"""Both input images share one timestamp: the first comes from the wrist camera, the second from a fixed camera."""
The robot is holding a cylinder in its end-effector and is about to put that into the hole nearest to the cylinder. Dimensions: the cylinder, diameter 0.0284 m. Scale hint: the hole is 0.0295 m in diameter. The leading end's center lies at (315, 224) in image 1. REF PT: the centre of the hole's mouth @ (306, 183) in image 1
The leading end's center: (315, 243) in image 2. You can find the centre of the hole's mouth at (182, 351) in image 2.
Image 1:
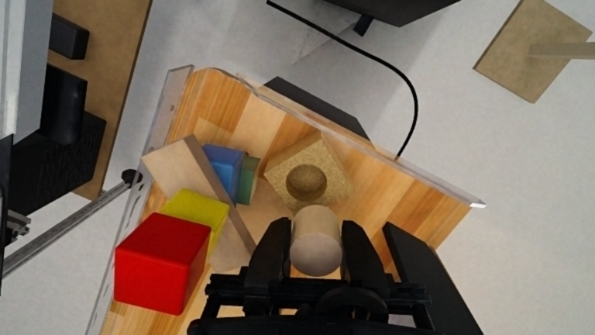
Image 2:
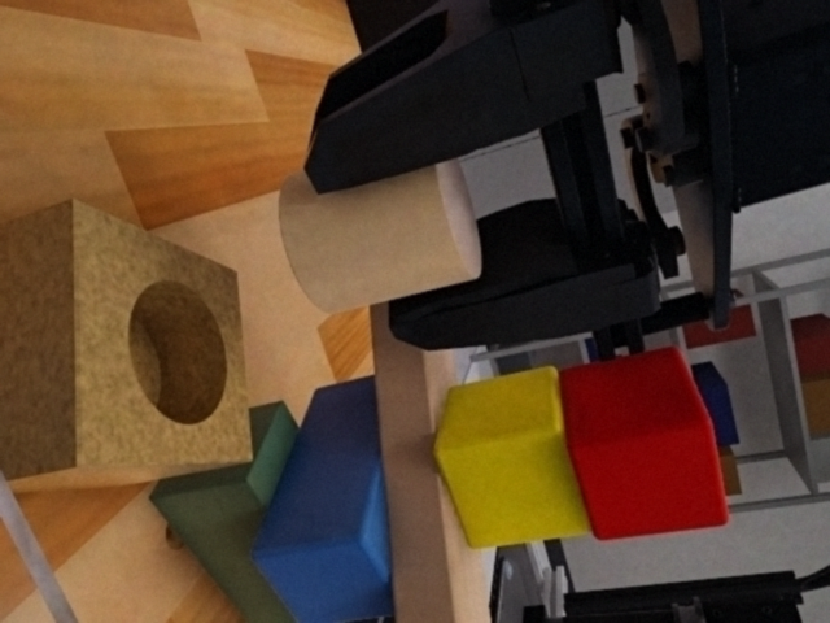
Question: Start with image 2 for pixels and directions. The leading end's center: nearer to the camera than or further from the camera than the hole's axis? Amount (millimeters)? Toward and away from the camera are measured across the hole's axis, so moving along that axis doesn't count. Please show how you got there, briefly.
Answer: Image 2: leading end at (315, 243), hole at (182, 351)
Image 1: leading end at (315, 224), hole at (306, 183)
Let g be the gap along the axis, d the offset away from image 2's camera, and s the offset downward in image 2
s ≈ -13.7 mm
In image 2 it looks 28.8 mm out along the axis: 0.8 g + 0.59 d + 0.04 s = 28.8
In image 1 it looks 7.5 mm across the axis (right is positive): -0.55 d - 0.84 s = 7.5
Solving: g = 31.3 mm, d = 7.3 mm
Answer: 7.3 mm further

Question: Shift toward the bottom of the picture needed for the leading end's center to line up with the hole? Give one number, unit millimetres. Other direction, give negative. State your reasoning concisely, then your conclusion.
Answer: Leading end at (315, 243), hole at (182, 351)
Gap along the axis ≈ 31.2 mm
Pushed straight in, it lands at (184, 281)
Its miss has a component of 67.0 px toward the top of the picture
Scale that way ≈ 4.88 px/mm
Offset = 67.0 / 4.88 = 13.7 mm
Answer: 13.7
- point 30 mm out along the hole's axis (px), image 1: (305, 203)
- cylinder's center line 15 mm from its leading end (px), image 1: (315, 239)
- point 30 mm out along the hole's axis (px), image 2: (314, 318)
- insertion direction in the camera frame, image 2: [-0.93, 0.23, 0.28]
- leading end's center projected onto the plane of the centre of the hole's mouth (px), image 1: (315, 201)
